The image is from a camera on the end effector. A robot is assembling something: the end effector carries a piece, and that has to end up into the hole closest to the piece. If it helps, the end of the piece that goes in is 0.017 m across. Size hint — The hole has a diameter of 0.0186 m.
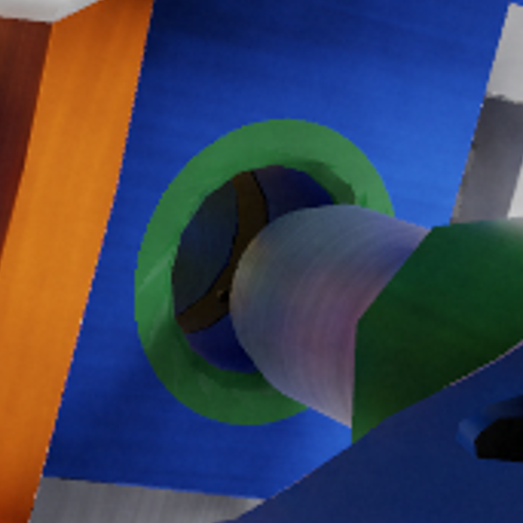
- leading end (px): (300, 290)
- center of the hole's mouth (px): (271, 274)
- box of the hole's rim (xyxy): [173, 162, 365, 384]
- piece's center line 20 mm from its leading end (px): (443, 350)
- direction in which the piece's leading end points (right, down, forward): [-0.55, -0.23, 0.80]
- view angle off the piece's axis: 36°
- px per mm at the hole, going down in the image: 11.6
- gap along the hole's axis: 3 mm
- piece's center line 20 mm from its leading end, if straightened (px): (445, 350)
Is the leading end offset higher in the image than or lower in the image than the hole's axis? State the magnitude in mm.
0 mm
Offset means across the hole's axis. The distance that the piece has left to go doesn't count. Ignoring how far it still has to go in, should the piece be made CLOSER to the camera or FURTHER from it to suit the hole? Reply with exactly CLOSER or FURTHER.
CLOSER
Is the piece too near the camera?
No
